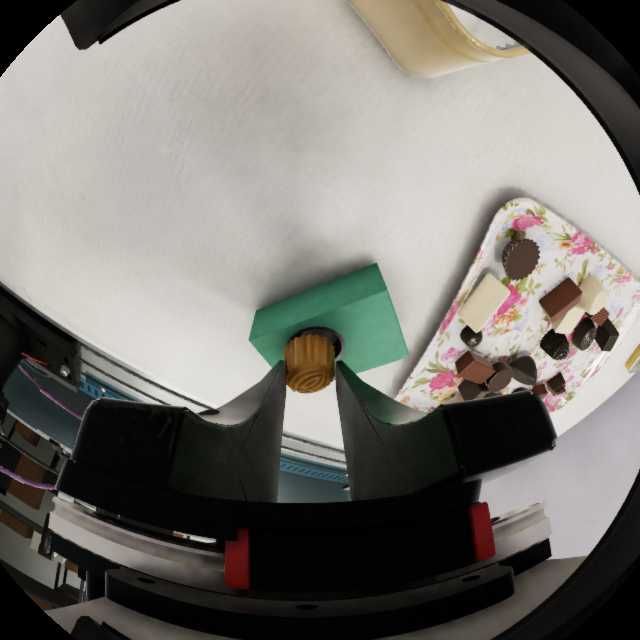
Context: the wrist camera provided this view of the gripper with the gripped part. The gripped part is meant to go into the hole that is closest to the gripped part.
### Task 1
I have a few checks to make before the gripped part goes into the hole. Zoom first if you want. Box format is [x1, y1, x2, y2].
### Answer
[250, 290, 380, 420]
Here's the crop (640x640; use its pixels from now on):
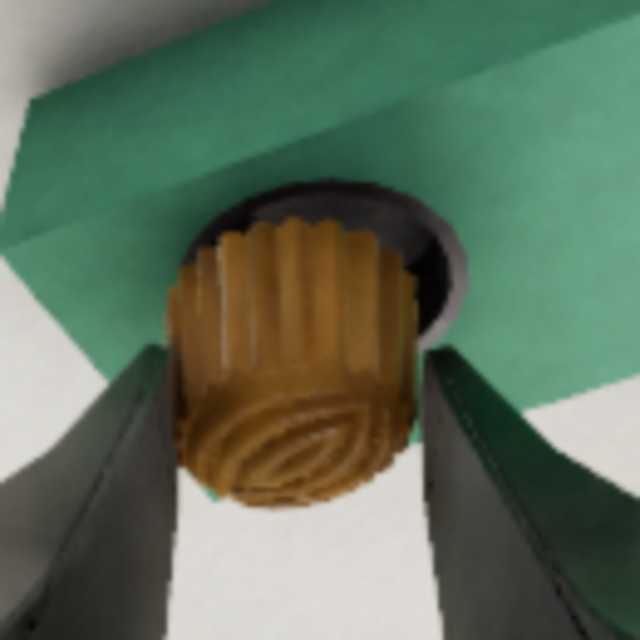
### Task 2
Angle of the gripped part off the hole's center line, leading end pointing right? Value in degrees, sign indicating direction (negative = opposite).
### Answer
-1
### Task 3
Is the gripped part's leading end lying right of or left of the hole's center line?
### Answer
Left
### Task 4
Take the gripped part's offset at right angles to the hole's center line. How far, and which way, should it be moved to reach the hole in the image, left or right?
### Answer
3.6 mm right
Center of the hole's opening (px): [322, 290]
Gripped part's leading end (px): [290, 307]
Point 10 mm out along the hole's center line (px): [322, 354]
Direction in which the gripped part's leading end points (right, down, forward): [-0.04, -0.64, 0.77]
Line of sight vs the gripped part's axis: 46°
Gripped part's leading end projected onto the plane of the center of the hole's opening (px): [290, 289]
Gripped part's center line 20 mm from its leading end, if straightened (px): [288, 444]
